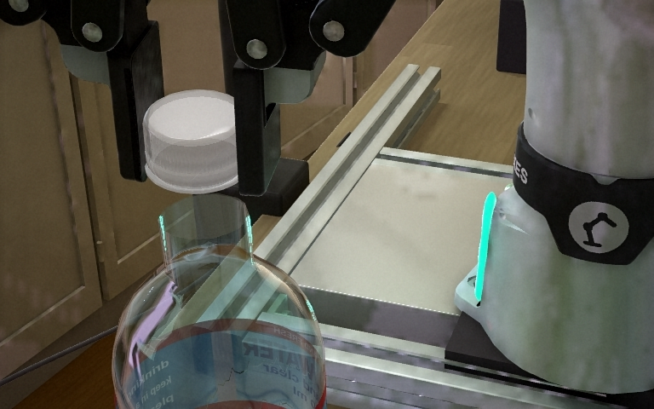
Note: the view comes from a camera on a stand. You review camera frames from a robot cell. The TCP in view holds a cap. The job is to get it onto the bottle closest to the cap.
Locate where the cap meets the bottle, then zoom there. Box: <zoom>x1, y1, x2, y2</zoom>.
<zoom>110, 100, 310, 300</zoom>
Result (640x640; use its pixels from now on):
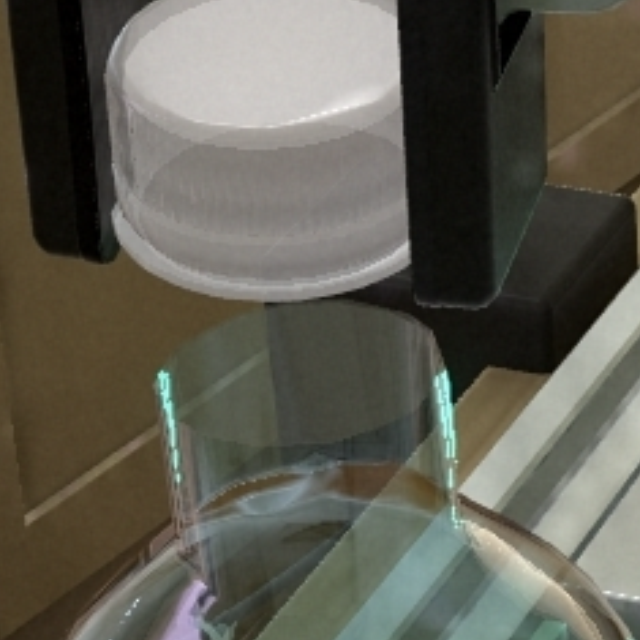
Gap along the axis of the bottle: 1.62 cm
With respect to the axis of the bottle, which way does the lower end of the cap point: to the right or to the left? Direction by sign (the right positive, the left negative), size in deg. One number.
-1
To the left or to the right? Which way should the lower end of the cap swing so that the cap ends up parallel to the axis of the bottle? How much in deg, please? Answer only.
1 deg right
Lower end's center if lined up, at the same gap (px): (283, 200)
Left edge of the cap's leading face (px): (111, 216)
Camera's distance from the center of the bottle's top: 27.9 cm
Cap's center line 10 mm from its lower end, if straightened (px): (274, 91)
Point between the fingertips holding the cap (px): (296, 218)
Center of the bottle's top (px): (301, 370)
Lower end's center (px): (285, 201)
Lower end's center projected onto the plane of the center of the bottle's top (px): (303, 370)
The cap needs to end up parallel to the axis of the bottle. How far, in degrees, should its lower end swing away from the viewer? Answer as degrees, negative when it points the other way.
-7
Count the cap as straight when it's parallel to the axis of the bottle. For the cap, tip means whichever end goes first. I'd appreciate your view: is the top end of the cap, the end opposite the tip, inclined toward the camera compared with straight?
Yes
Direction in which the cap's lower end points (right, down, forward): [0.00, 0.80, 0.60]
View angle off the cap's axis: 56 deg
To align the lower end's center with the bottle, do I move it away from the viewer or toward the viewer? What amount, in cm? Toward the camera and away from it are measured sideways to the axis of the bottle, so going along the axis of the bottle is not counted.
0.01 cm away
